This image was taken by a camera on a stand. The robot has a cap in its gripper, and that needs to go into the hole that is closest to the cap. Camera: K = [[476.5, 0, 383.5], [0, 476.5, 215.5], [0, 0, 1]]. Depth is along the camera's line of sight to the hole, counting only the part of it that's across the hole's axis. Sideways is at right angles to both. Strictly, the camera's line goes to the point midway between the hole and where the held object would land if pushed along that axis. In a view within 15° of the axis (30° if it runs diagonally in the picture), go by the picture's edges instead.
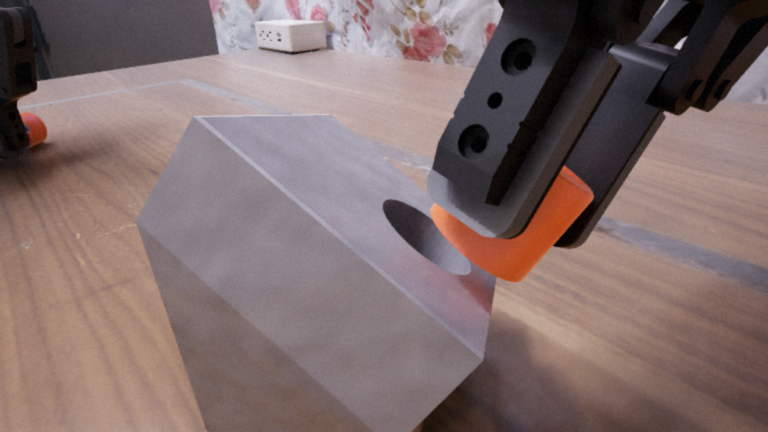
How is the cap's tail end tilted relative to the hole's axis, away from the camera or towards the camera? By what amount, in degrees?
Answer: towards, 3°
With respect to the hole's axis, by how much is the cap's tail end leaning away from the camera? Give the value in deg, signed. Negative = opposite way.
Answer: -3
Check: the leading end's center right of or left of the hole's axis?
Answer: right
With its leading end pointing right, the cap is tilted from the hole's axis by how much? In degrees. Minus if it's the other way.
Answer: 2
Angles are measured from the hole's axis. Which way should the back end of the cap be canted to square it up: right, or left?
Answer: It should be canted right.
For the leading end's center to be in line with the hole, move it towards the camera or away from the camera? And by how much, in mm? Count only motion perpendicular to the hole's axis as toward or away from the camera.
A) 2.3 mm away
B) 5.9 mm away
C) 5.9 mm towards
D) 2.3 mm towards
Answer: B
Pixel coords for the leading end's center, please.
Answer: x=476, y=241
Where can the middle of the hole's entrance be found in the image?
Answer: x=427, y=235
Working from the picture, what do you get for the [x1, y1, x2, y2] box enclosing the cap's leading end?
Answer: [430, 204, 523, 282]
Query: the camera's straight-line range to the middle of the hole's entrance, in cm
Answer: 12.4 cm
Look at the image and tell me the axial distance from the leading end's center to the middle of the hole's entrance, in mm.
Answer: 8.7 mm
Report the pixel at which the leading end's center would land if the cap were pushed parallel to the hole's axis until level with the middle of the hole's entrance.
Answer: x=453, y=267
